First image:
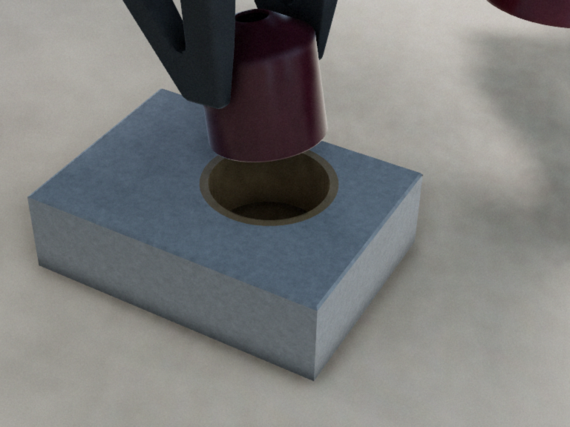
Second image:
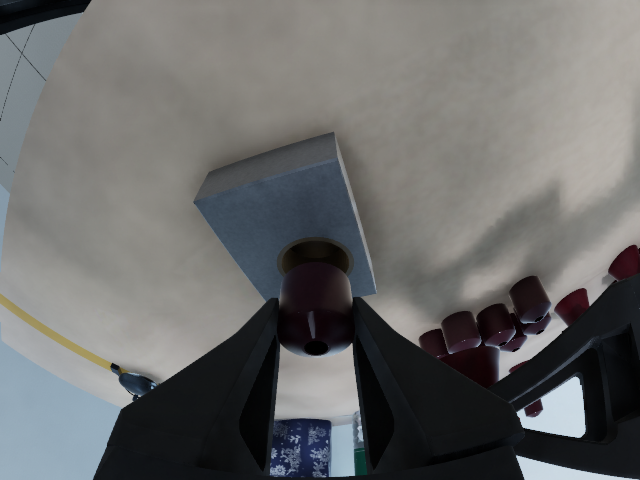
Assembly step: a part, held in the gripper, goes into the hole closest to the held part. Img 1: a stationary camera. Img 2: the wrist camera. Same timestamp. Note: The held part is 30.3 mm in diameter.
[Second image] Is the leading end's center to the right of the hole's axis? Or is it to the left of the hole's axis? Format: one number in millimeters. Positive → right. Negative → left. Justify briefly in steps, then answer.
Leading end at (315, 289), hole at (315, 265)
Gap along the axis ≈ 14.6 mm
Pushed straight in, it lands at (315, 264)
Its miss has a component of 0.2 px right
Scale that way ≈ 2.14 px/mm
Offset = 0.2 / 2.14 = 0.1 mm
Answer: 0.1
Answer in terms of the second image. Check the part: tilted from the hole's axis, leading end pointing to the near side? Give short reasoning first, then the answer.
Leading end at (315, 289)
30 mm back along its center line: (316, 344)
If it were straight, that would be at (315, 352)
The difference has a component of 6.8 px to the near side
At about 1.12 px/mm, that's 6.8 / 1.12 = 6.1 mm
Its rear end leans asin(6.1 / 30) = 12° that way, so its leading end points to the far side
Answer: no
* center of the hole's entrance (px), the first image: (269, 181)
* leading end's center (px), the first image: (268, 134)
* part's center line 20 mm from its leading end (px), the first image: (257, 61)
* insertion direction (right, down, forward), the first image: [-0.02, 0.78, 0.63]
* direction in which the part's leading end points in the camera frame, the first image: [0.12, 0.86, 0.50]
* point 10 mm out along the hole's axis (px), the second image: (315, 281)
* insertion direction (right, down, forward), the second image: [-0.01, -0.69, 0.72]
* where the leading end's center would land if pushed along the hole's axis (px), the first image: (267, 180)
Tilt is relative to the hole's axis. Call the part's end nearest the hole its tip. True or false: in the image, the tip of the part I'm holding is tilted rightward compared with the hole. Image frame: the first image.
True
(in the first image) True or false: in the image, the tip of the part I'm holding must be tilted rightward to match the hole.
False
